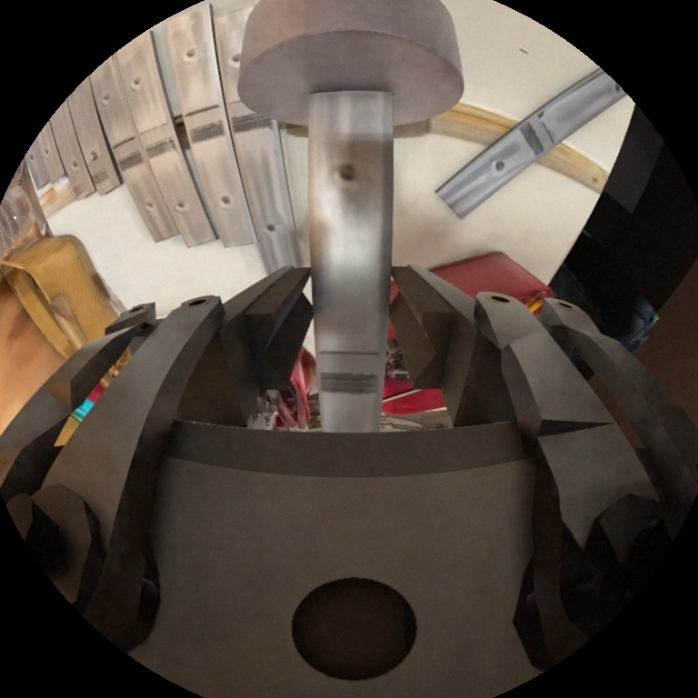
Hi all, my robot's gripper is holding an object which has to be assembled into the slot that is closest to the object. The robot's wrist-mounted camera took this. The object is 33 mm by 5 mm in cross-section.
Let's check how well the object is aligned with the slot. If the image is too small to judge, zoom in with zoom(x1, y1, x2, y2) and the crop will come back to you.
zoom(230, 60, 560, 390)
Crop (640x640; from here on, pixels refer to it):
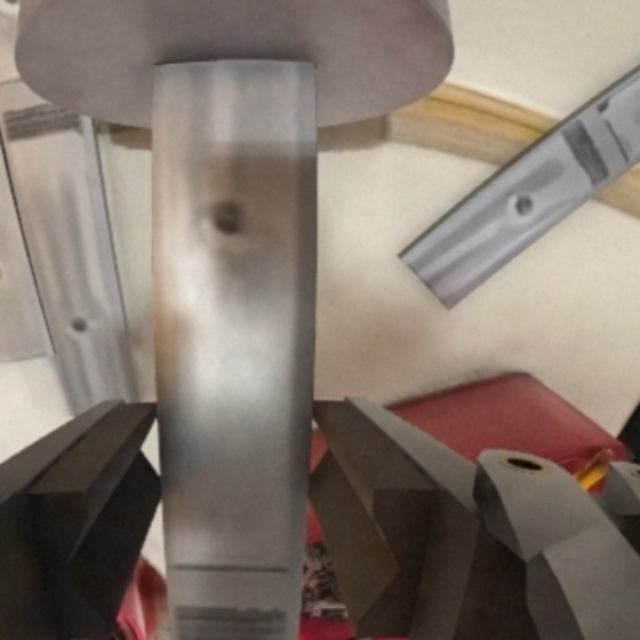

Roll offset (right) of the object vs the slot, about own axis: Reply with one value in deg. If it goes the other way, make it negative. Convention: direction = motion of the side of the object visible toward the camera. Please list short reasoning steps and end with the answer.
Across its leading end, its midline runs from [154, 70] to [314, 67]
Matched to the slot, that would run from [154, 68] to [314, 69]
So it's rolled about 3° left
=> -3

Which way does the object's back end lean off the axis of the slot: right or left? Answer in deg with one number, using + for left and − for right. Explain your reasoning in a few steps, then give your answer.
Leading end at [234, 65]
50 mm back along its center line: [234, 277]
If it were straight, that would be at [236, 277]
The difference has a component of 2.3 px left
At about 4.97 px/mm, that's 2.3 / 4.97 = 0.5 mm
Its back end leans asin(0.5 / 50) = 1° that way, so its leading end points right
=> 1

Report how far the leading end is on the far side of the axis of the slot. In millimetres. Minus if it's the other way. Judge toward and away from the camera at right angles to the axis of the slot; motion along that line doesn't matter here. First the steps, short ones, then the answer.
Leading end at [234, 65], slot at [234, 65]
Gap along the axis ≈ 1.4 mm
Pushed straight in, it lands at [234, 60]
Its miss has a component of 5.4 px toward the camera
Scale that way ≈ 2.0 px/mm
Offset = 5.4 / 2.0 = 2.7 mm
=> -2.7

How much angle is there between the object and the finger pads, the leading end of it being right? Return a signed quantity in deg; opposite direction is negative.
1

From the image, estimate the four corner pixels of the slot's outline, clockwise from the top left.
[150, 63], [318, 63], [313, 75], [154, 75]

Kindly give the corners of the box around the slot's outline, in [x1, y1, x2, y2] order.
[150, 63, 318, 75]

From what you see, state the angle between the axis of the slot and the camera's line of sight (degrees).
61°

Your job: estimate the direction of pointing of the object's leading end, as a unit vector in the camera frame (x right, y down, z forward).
[0.00, -0.89, -0.46]
